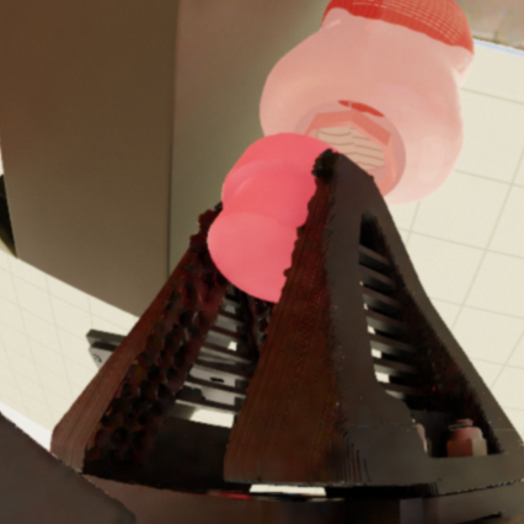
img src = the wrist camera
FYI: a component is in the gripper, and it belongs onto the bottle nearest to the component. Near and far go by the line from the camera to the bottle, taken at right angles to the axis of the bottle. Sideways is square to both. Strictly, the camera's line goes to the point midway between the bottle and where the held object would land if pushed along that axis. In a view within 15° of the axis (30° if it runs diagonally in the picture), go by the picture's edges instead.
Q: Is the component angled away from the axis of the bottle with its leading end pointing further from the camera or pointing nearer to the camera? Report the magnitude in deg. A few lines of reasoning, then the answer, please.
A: If it were straight, the component would be seen about 36° from end-on
It's seen about 41° from end-on
Its back end leans 41 - 36 = 5° further from the camera, so its leading end points nearer to the camera
Answer: 5° nearer
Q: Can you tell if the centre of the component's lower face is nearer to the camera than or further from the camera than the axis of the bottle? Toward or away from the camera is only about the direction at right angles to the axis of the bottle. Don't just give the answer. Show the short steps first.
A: Leading end at (300, 193), bottle at (340, 168)
Gap along the axis ≈ 14.5 mm
Pushed straight on, it lands at (315, 167)
Its miss has a component of 9.9 px further from the camera
Scale that way ≈ 3.01 px/mm
Offset = 9.9 / 3.01 = 3.3 mm
Answer: further
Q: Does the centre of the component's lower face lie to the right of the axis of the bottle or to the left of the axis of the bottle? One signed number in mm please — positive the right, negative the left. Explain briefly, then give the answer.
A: Leading end at (300, 193), bottle at (340, 168)
Gap along the axis ≈ 14.5 mm
Pushed straight on, it lands at (315, 167)
Its miss has a component of 23.1 px to the left
Scale that way ≈ 3.57 px/mm
Offset = 23.1 / 3.57 = 6.5 mm
Answer: -6.5
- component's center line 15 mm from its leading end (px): (280, 229)
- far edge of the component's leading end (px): (279, 237)
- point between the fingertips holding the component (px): (290, 187)
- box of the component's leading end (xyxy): [236, 133, 369, 246]
